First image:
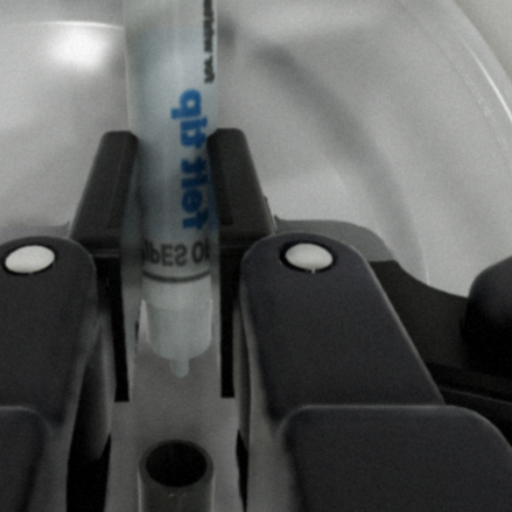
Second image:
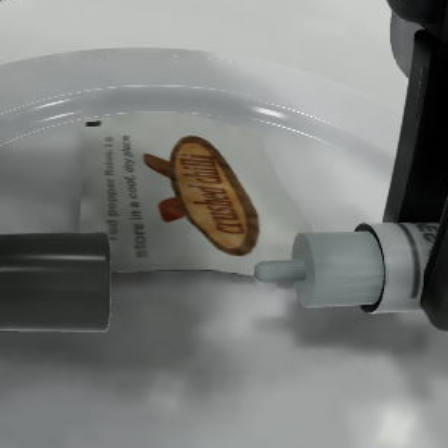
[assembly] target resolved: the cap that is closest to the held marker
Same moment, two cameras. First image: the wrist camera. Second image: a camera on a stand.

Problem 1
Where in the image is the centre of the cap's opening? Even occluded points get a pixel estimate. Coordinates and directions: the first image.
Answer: (176, 464)

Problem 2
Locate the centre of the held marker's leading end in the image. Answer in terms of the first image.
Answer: (180, 375)

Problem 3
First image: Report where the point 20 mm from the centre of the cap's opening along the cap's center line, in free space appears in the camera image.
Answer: (175, 372)

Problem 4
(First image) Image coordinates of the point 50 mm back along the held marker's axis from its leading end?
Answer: (172, 113)

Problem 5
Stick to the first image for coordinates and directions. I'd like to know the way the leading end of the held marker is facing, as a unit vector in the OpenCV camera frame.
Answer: [0.03, 0.95, 0.31]

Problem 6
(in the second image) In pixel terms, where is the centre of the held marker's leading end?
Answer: (253, 272)

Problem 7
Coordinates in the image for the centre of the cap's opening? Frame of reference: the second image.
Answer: (108, 282)

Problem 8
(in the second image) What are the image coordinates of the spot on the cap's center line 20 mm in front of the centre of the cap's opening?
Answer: (238, 285)

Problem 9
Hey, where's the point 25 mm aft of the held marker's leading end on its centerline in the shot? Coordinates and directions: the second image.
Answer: (401, 267)

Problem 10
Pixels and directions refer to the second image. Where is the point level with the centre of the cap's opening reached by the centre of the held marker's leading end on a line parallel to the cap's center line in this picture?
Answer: (109, 268)

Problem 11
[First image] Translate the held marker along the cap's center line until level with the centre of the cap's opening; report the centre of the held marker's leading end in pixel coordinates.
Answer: (180, 477)

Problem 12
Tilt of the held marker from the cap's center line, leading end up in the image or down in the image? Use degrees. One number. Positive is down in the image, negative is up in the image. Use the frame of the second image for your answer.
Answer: 6

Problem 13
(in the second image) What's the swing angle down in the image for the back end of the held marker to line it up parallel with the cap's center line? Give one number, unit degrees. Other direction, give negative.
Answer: 6

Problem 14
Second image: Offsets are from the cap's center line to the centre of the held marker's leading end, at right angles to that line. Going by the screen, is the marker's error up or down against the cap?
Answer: The error is up on the screen.

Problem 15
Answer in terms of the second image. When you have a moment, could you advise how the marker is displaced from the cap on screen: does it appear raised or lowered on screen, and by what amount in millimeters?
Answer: Raised, 1.9 mm

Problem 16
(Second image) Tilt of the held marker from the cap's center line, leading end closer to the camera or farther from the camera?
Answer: farther

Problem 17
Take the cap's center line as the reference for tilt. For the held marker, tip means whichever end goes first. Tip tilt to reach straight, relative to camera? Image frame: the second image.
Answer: 4° toward the camera.

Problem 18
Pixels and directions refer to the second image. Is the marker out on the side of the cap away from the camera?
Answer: No

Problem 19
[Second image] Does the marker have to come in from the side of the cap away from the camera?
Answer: No
